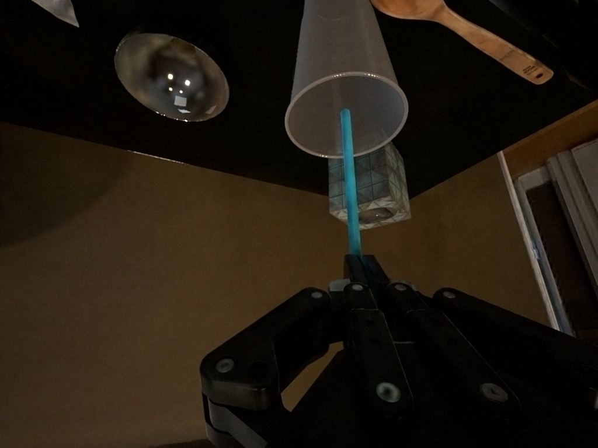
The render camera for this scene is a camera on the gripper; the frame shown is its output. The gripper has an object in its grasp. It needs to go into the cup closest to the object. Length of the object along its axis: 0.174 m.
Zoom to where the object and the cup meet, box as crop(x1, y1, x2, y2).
crop(220, 10, 440, 230)
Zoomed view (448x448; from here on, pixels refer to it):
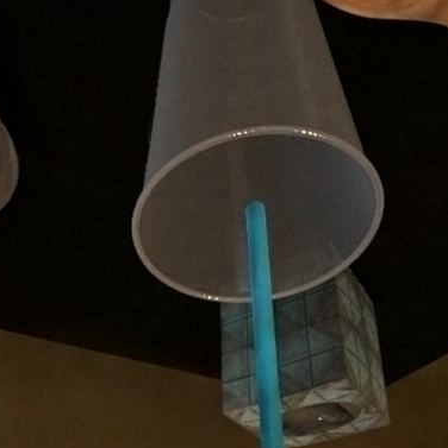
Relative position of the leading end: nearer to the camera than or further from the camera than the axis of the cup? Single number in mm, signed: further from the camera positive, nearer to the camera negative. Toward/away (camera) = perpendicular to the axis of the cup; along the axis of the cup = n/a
-15.9
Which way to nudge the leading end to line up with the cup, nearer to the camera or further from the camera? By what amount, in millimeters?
further, 15.9 mm
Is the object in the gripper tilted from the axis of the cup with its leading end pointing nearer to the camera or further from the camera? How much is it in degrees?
0°
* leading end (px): (254,206)
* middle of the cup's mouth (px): (254,232)
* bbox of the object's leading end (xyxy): [245, 200, 264, 213]
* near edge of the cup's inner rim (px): (246,136)
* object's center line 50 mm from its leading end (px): (263,320)
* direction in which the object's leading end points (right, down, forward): [0.00, -0.93, 0.38]
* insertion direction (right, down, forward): [0.00, -0.93, 0.37]
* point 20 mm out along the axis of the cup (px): (257,274)
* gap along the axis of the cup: 1.4 mm
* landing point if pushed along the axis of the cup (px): (254,203)
